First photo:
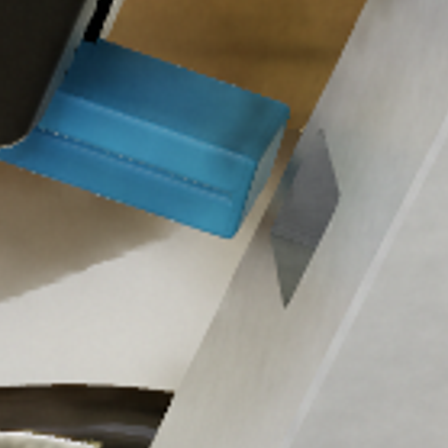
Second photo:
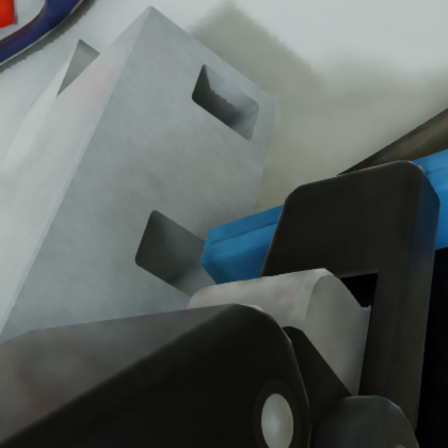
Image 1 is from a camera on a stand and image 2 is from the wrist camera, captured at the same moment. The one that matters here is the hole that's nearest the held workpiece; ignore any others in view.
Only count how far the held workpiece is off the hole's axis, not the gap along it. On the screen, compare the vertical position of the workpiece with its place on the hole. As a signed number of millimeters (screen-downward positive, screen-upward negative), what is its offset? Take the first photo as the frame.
-2.2 mm

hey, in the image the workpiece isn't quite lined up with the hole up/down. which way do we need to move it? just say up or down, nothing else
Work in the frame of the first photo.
down

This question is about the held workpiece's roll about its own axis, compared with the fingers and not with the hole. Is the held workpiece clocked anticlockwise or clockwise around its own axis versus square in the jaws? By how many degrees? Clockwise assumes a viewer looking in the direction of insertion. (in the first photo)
1 deg anticlockwise

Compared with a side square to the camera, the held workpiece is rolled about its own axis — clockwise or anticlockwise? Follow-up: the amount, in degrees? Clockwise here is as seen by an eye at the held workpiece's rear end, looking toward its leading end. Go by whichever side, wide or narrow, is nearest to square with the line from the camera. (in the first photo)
27 deg clockwise

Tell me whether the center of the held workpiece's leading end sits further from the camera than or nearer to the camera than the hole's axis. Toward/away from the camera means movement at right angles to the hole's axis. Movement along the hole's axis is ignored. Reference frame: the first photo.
further

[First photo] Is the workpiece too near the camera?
No

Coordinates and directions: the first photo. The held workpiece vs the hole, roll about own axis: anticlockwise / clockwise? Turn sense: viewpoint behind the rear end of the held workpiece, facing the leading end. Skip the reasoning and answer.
clockwise

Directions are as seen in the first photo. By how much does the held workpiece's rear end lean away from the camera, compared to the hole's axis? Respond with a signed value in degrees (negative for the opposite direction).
18

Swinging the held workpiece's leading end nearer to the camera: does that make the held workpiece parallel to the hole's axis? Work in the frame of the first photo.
no
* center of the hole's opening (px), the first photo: (303,215)
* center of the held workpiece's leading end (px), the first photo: (263,172)
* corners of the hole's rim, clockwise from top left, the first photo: (321,123), (341,198), (284,312), (269,231)
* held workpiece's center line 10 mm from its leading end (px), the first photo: (152,132)
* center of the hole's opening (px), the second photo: (180,257)
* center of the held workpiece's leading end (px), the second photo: (223,270)
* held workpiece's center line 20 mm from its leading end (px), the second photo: (330,239)
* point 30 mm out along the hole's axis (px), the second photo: (303,191)
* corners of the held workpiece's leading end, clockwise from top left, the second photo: (207,227), (247,277), (239,314), (197,263)
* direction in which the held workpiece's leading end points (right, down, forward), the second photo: [-0.83, 0.34, 0.44]
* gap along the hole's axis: 2.9 mm
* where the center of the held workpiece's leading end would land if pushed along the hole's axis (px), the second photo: (213,275)
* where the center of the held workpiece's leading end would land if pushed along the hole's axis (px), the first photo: (294,184)

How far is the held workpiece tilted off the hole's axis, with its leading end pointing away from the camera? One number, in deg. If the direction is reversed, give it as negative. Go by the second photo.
-16

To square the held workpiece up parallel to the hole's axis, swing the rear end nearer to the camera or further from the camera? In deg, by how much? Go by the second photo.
16 deg nearer
